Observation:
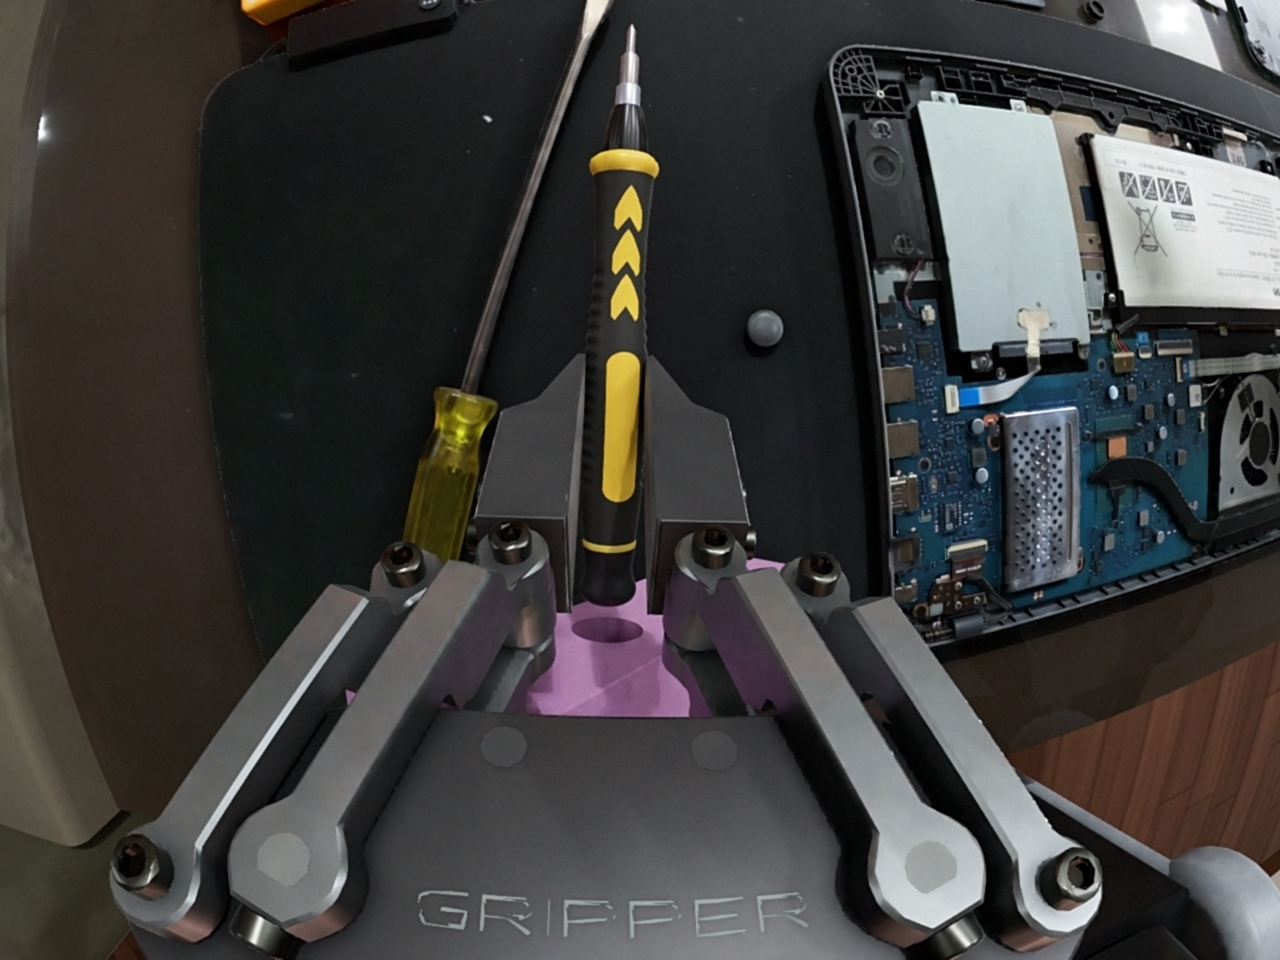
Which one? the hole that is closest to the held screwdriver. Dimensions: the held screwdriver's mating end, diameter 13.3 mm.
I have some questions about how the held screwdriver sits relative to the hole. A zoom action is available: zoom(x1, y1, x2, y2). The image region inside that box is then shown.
zoom(380, 320, 820, 760)
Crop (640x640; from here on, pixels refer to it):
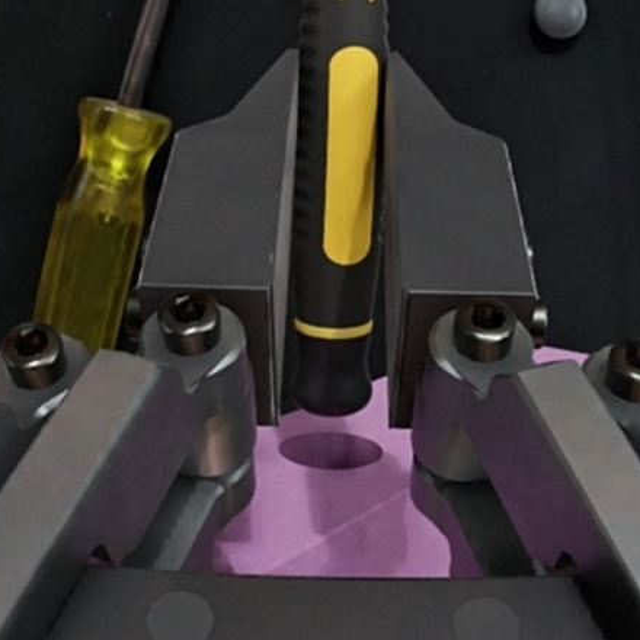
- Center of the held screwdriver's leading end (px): (330, 407)
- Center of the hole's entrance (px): (330, 449)
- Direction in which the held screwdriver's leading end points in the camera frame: [-0.04, 0.98, 0.21]
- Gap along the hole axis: 11.1 mm
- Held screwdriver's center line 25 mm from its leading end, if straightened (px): (337, 251)
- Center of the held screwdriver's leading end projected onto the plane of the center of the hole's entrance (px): (328, 471)
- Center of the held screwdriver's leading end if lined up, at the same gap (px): (333, 388)

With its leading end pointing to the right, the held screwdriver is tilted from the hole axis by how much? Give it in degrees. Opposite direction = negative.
1

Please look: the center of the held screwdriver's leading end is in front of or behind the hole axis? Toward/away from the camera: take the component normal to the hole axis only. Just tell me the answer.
In front

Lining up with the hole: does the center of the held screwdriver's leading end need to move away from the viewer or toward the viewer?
Away

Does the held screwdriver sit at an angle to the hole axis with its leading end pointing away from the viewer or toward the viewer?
Away

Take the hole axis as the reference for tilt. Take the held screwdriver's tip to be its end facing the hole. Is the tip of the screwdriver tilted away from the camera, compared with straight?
Yes

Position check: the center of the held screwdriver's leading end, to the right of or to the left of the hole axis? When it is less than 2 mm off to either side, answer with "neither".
neither
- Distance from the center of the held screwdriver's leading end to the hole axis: 9.8 mm
